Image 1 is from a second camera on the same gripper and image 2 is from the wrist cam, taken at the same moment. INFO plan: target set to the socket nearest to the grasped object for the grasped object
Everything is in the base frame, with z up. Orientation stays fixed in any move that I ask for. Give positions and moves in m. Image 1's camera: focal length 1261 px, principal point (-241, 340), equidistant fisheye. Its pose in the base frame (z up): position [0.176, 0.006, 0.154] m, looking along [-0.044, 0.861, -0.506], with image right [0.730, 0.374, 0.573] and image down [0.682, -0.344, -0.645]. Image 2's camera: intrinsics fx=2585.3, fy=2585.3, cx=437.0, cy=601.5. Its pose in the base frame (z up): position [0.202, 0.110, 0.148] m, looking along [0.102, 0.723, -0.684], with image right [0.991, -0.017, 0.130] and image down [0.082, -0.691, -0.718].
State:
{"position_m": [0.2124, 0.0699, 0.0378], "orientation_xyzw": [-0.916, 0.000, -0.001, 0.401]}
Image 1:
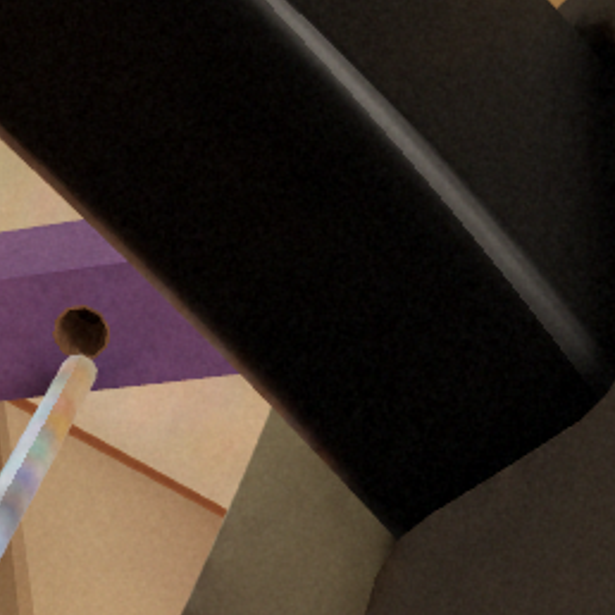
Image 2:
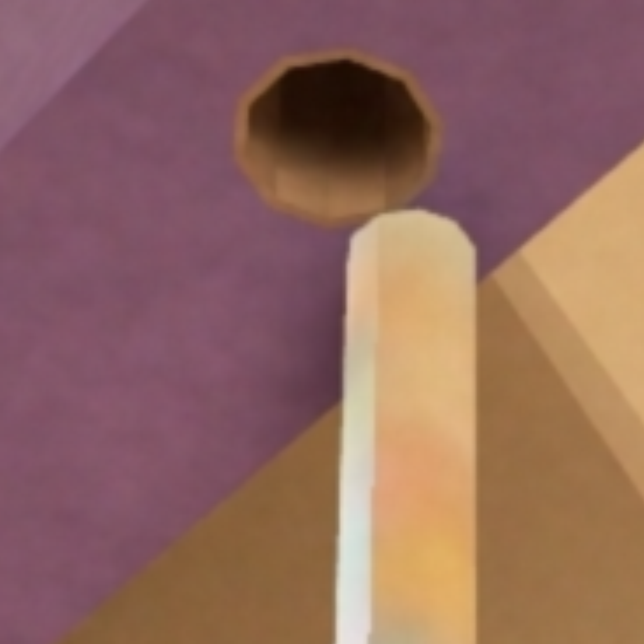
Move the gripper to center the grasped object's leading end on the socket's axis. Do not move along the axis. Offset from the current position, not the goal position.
[-0.0042, 0.0000, 0.0039]
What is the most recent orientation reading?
[-0.916, 0.000, -0.001, 0.401]
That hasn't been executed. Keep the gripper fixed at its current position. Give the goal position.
[0.2124, 0.0699, 0.0378]
